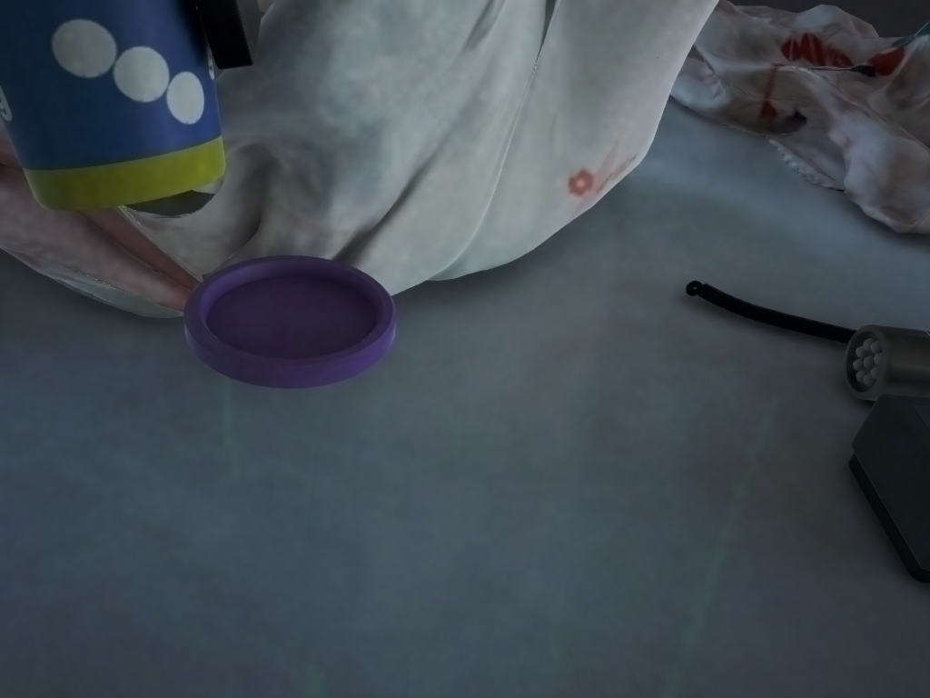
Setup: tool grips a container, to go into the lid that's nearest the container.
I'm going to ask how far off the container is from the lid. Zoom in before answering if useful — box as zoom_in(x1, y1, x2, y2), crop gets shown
zoom_in(0, 0, 530, 530)
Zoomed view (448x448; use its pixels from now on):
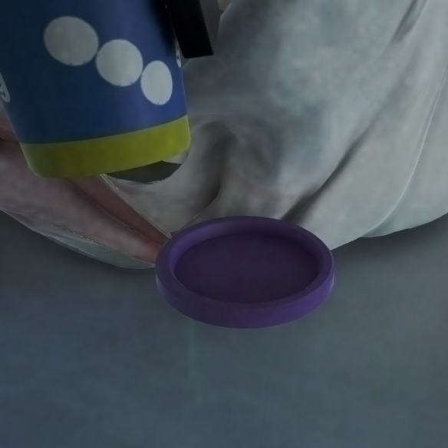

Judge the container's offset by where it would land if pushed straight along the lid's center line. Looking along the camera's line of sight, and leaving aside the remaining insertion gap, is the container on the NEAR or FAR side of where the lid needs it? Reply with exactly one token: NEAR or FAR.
NEAR

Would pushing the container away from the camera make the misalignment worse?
No

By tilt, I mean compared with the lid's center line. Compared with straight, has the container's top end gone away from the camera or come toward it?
Away

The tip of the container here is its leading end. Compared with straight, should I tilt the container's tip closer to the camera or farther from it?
Farther from the camera.

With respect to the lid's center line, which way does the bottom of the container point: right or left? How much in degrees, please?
right, 10°

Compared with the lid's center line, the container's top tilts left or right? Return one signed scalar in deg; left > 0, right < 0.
10

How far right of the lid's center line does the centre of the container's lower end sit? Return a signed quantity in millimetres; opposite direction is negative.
-33

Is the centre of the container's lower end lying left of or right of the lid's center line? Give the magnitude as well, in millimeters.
left, 33 mm

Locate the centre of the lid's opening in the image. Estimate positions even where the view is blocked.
(247, 257)

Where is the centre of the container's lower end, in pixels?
(114, 157)

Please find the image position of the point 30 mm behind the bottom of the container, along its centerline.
(79, 29)

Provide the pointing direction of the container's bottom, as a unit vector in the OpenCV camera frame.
[0.10, 0.90, 0.41]

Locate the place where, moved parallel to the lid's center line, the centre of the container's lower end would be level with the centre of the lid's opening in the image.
(126, 265)

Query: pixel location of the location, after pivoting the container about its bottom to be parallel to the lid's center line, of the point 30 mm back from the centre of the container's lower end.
(100, 34)

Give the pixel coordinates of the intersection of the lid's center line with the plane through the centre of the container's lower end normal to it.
(248, 155)
